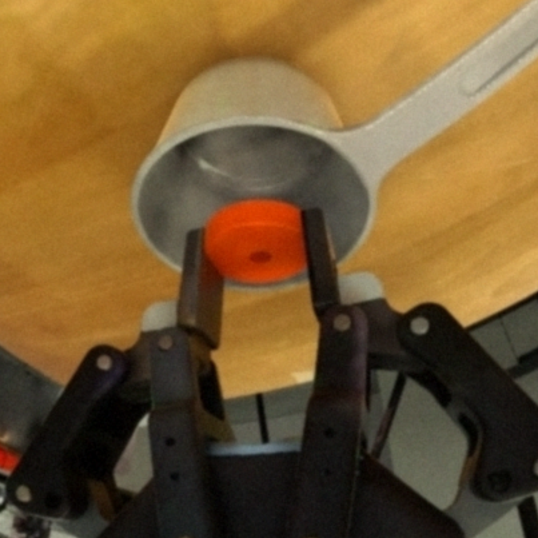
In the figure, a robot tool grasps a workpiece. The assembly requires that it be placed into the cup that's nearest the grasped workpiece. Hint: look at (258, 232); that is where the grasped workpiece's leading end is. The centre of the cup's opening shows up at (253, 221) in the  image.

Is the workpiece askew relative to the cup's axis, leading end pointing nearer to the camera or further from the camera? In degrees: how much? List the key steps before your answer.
If it were straight, the workpiece would be seen about 47° from end-on
It's seen about 54° from end-on
Its rear end leans 54 - 47 = 7° further from the camera, so its leading end points nearer to the camera
Final answer: 7° nearer
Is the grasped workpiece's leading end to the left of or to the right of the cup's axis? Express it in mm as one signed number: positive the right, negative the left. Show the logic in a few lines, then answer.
Leading end at (258, 232), cup at (253, 221)
Gap along the axis ≈ 4.2 mm
Pushed straight in, it lands at (258, 224)
Its miss has a component of 5.0 px to the right
Scale that way ≈ 2.88 px/mm
Offset = 5.0 / 2.88 = 1.7 mm
Final answer: 1.7
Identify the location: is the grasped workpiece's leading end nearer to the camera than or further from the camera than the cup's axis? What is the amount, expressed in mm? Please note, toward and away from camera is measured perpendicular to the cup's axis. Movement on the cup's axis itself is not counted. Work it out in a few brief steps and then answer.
Leading end at (258, 232), cup at (253, 221)
Gap along the axis ≈ 4.2 mm
Pushed straight in, it lands at (258, 224)
Its miss has a component of 2.2 px further from the camera
Scale that way ≈ 1.95 px/mm
Offset = 2.2 / 1.95 = 1.1 mm
Final answer: 1.1 mm further
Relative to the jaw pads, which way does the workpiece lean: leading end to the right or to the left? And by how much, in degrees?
0°
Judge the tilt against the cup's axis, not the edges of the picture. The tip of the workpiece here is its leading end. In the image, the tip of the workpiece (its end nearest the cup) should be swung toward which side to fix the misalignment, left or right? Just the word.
right
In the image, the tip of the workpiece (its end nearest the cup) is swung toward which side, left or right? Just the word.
left
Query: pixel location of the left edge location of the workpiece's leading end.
(204, 233)
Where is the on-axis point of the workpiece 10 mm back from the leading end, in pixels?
(259, 256)
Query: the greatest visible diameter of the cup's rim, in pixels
231
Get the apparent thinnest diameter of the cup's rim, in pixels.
162
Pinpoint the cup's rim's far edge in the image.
(253, 288)
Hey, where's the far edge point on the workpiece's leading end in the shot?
(258, 260)
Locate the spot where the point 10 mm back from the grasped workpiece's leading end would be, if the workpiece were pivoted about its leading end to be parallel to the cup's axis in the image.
(258, 254)
